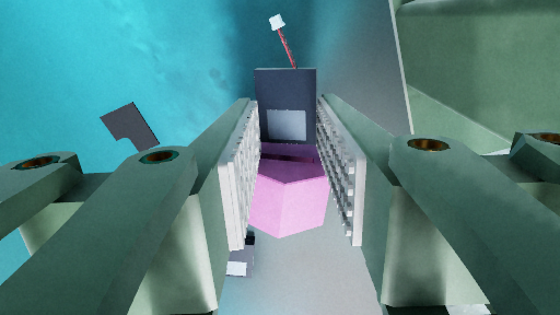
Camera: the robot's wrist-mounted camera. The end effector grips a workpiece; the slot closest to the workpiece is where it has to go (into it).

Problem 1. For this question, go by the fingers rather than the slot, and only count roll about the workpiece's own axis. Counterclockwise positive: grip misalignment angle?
-15°
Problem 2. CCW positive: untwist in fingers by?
+15°
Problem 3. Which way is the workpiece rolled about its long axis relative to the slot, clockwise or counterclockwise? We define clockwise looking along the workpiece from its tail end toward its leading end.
clockwise
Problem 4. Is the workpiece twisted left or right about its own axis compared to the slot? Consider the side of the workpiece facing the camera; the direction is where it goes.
left
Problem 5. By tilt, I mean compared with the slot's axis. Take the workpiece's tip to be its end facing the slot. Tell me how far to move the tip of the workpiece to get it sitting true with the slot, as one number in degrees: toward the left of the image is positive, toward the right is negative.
9°
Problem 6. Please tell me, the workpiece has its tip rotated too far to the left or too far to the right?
Too far to the right.
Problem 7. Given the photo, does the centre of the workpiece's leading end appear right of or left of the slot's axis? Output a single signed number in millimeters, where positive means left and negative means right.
-1
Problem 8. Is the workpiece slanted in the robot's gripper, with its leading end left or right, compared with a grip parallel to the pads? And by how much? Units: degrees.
0°
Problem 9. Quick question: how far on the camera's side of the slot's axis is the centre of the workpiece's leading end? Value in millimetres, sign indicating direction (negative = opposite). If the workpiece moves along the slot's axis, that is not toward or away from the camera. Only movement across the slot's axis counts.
0
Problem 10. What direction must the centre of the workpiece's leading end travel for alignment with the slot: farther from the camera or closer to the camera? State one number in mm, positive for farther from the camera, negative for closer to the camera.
0
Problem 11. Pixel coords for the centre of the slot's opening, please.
(285, 158)
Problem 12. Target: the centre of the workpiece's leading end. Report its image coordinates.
(288, 141)
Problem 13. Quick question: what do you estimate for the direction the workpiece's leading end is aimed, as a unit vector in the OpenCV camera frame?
[0.05, 0.90, 0.43]
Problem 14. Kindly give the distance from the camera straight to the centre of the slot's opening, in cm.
12.9 cm
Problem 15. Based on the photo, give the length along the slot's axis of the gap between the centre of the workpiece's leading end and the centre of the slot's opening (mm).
8 mm
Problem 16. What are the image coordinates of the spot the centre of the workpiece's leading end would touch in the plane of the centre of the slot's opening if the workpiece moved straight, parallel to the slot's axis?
(286, 157)
